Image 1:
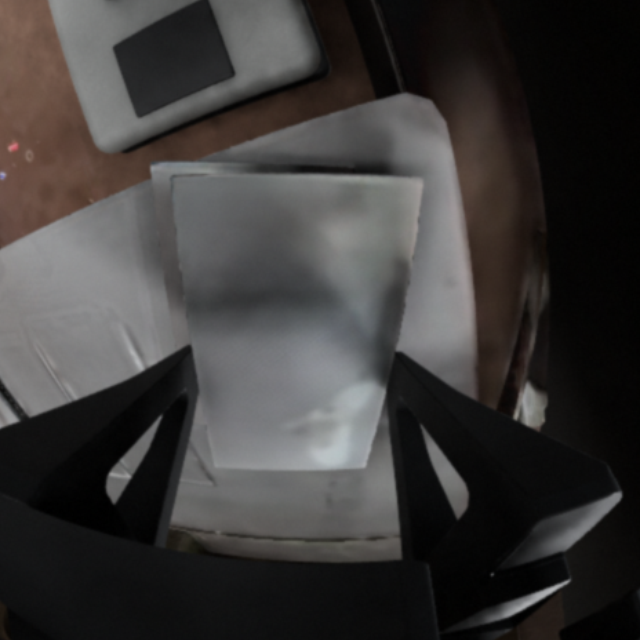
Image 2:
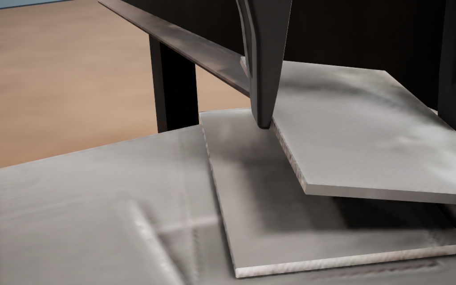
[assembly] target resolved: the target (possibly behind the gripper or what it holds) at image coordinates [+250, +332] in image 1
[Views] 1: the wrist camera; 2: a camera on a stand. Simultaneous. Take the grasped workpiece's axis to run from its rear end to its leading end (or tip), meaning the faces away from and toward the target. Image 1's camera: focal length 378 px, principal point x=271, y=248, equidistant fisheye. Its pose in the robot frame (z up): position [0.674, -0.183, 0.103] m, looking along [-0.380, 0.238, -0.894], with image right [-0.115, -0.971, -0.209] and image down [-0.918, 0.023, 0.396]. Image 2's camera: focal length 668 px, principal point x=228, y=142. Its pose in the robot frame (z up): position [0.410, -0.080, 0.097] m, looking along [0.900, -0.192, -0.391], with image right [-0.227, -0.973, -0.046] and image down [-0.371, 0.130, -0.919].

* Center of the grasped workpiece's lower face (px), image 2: x=354, y=120

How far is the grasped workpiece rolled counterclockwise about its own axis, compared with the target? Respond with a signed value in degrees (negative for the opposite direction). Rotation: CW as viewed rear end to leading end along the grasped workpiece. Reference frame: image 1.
0
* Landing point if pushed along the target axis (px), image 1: x=300, y=336
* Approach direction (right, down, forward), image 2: [0.05, 0.92, 0.39]

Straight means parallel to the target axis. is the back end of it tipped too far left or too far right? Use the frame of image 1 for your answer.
right

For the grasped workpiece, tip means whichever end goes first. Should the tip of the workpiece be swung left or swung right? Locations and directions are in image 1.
It should be swung right.
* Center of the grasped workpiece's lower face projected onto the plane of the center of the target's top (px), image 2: x=353, y=157
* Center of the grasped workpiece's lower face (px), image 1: x=294, y=361
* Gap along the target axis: 13.1 mm
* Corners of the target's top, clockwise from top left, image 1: x=148, y=161, x=355, y=166, x=326, y=445, x=190, y=422

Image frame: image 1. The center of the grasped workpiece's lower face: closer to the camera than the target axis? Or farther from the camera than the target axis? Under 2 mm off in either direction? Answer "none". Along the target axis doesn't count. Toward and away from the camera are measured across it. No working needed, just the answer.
Closer
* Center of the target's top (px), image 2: x=303, y=162

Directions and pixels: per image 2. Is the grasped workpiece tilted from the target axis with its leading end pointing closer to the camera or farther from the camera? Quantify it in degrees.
3° closer

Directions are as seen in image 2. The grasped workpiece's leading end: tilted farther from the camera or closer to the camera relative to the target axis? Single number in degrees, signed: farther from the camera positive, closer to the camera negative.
-3
